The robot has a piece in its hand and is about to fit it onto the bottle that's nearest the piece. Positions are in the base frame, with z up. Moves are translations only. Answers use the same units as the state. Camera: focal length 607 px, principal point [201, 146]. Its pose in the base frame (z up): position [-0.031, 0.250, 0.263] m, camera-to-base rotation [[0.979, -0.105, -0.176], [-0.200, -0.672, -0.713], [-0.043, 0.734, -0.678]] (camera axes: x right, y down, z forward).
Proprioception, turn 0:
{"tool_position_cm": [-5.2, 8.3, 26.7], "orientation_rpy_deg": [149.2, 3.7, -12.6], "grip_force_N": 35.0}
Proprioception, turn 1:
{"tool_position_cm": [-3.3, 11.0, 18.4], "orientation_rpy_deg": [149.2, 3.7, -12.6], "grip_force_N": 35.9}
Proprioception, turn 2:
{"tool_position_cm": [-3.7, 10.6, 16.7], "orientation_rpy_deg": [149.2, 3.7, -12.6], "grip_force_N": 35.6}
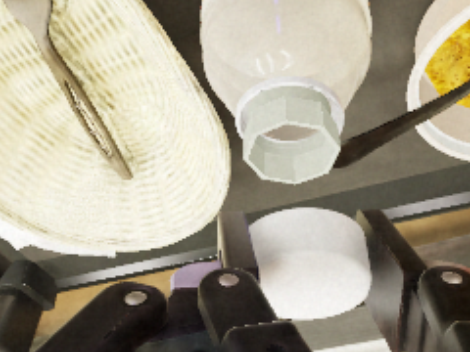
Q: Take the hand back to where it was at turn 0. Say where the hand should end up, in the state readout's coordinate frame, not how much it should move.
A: [-5.2, 8.3, 26.7]
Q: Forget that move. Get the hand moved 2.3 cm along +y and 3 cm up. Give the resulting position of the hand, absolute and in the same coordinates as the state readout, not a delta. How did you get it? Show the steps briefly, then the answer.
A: Now at [-3.7, 10.6, 16.7]
Move by [0.0, 2.3, 3.0]
x: -3.7 + 0.0 = -3.7
y: 10.6 + 2.3 = 12.9
z: 16.7 + 3.0 = 19.7
Answer: [-3.7, 12.9, 19.7]
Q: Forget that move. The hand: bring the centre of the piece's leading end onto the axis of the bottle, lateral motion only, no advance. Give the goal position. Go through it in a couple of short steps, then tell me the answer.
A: Now at [-3.7, 10.6, 16.7]
Move by [-0.1, 0.6, 0.0]
x: -3.7 - 0.1 = -3.8
y: 10.6 + 0.6 = 11.2
z: 16.7 + 0.0 = 16.7
Answer: [-3.8, 11.2, 16.7]
